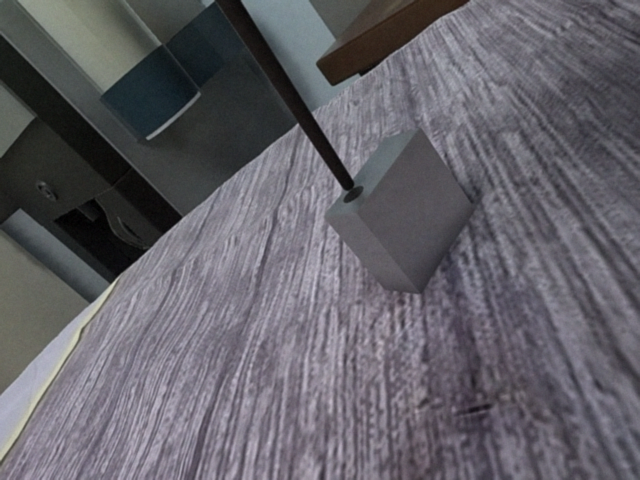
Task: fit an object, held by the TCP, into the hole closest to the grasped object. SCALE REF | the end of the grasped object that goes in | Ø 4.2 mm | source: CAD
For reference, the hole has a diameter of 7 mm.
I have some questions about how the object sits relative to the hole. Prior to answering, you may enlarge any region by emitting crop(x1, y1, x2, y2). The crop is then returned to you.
crop(270, 130, 390, 250)
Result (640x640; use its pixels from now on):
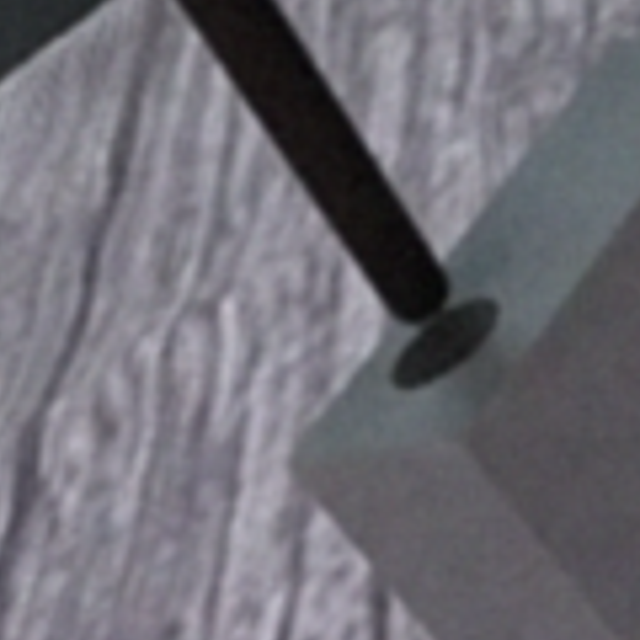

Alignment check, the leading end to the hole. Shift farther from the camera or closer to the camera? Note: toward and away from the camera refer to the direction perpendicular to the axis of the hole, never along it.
closer

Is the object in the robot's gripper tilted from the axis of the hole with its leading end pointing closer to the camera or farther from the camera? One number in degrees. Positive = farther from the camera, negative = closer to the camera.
-1

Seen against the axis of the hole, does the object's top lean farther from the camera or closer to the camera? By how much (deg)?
farther, 1°

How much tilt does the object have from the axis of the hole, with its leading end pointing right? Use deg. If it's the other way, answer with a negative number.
-5

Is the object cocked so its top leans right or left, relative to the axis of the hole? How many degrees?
right, 5°

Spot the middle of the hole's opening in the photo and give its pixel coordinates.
[444, 343]

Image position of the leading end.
[428, 309]

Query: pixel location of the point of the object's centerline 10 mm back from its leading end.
[330, 159]

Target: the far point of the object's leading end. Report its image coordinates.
[420, 299]

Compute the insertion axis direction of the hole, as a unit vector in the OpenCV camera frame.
[0.60, 0.69, 0.41]

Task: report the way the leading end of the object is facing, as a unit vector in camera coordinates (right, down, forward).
[0.54, 0.75, 0.39]

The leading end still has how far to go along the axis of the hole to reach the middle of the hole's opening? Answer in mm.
1 mm

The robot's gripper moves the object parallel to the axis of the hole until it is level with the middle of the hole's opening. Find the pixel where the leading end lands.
[436, 320]

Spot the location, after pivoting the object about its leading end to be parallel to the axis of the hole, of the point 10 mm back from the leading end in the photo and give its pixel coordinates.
[319, 169]

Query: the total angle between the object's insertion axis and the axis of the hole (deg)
5°
